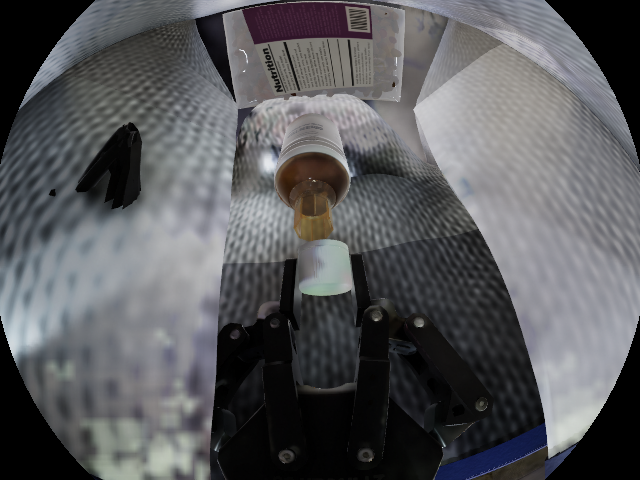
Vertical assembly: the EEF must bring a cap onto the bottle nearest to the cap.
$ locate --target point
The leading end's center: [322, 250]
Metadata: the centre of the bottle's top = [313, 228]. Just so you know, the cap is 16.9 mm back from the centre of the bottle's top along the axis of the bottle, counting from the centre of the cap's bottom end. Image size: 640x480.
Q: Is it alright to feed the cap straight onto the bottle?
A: No. Swing the cap's back end 17.6° closer to the camera, pivoting on its leading end. Move the cap 5 mm left and 2 mm closer to the camera. Then guide it straight on.
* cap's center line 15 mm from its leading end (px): [323, 274]
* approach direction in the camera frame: [-0.03, -0.73, 0.68]
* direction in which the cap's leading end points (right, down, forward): [-0.03, -0.90, 0.43]
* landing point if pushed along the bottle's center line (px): [322, 230]
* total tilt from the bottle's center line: 17.6°
